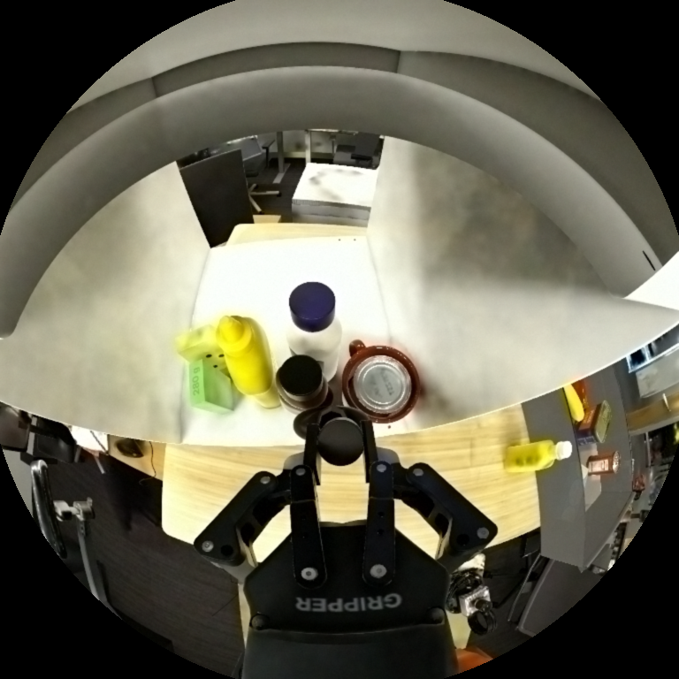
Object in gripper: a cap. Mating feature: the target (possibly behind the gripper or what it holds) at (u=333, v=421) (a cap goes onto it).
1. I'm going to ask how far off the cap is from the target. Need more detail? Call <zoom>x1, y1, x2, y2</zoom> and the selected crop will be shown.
<zoom>270, 370, 390, 490</zoom>
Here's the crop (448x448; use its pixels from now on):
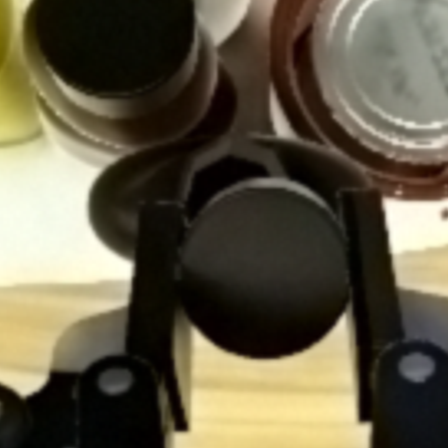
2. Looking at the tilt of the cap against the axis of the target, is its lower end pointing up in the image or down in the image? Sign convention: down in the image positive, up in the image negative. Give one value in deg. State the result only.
-9
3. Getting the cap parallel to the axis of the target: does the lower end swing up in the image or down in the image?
down
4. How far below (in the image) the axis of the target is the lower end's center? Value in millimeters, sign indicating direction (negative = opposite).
+13.1
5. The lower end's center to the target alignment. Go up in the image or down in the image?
up
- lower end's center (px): (266, 255)
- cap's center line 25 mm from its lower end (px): (264, 271)
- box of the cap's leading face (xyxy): [188, 178, 343, 330]
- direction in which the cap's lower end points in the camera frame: [0.02, 0.29, 0.96]
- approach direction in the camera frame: [-0.07, 0.43, 0.90]
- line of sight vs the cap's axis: 6°
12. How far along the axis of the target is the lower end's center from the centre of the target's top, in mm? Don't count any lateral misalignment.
Unclear from nearly end-on: probably 0 to 20 mm. A side view would help.
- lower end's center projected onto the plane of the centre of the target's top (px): (263, 256)
